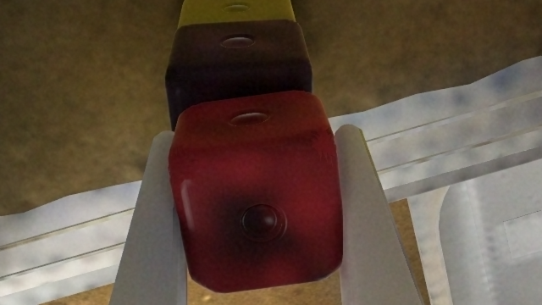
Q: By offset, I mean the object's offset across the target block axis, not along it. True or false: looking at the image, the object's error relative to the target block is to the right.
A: True
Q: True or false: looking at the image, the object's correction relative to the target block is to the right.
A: False
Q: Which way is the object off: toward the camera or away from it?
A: Away from the camera, 3.8 mm.
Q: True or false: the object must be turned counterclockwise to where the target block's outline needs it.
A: False
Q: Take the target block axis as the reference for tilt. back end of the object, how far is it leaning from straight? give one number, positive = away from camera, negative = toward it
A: -7°
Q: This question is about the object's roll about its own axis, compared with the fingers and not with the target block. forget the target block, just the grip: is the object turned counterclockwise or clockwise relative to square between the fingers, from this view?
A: counterclockwise
